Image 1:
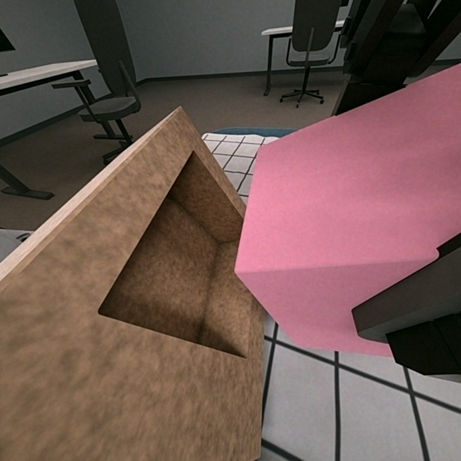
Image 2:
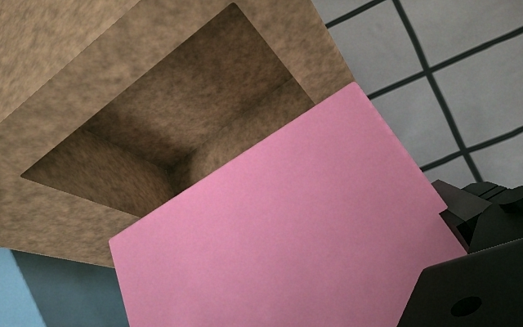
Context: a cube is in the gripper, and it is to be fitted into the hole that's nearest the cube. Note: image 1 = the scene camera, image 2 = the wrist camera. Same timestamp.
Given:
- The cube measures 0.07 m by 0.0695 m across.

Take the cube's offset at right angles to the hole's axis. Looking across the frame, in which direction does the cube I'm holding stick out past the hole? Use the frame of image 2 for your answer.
To the right.

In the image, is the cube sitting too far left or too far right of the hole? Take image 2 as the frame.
Right

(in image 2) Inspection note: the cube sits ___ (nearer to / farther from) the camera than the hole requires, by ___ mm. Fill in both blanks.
Farther from, 9.8 mm

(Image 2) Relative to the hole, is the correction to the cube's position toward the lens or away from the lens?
Toward the lens

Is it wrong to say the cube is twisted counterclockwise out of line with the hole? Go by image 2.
Yes

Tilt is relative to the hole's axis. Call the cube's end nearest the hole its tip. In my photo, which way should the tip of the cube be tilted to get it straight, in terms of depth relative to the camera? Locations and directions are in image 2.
Away from the camera

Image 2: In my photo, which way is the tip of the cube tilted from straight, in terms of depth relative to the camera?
Toward the camera
